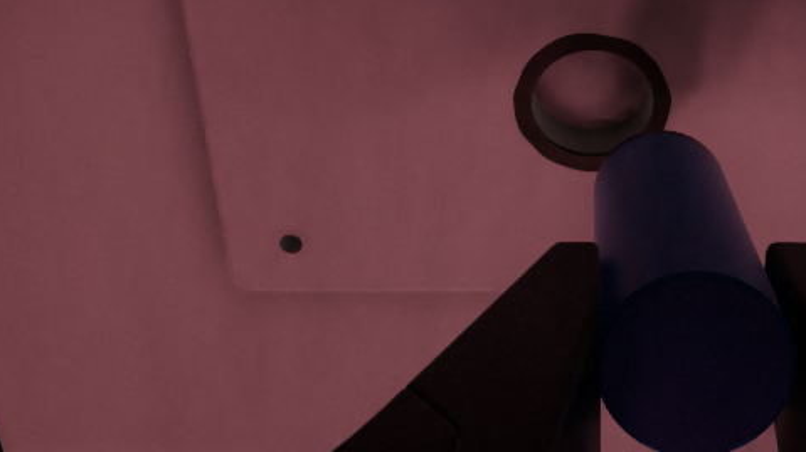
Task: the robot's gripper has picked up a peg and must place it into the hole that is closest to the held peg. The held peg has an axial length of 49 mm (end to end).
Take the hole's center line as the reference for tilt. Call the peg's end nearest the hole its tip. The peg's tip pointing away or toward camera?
away
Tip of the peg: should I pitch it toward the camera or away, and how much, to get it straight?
Toward, 17.7°
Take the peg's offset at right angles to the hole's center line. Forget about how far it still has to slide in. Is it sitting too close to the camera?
Yes
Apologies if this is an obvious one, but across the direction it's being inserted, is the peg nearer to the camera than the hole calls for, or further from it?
nearer
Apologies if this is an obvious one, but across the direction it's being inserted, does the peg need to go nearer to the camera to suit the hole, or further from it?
further
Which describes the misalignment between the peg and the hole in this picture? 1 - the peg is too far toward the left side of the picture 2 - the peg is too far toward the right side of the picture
2
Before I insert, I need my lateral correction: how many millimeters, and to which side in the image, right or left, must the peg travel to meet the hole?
7.8 mm, left
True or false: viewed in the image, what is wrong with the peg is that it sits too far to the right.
True
